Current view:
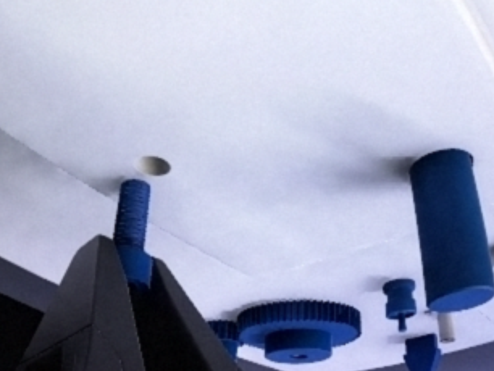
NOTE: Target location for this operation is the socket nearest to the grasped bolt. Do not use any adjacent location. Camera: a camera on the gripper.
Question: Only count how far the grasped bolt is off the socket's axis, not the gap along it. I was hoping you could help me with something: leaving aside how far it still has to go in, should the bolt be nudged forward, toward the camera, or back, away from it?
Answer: forward

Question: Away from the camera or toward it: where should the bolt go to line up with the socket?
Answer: Toward it

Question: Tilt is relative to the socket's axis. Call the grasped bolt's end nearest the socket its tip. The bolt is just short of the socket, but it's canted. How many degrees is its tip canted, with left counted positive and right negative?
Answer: +2°

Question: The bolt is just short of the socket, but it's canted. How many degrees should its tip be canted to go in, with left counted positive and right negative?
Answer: -2°

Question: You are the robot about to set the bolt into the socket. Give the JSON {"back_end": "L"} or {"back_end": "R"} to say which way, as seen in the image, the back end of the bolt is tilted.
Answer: {"back_end": "R"}

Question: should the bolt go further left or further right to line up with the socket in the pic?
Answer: further right
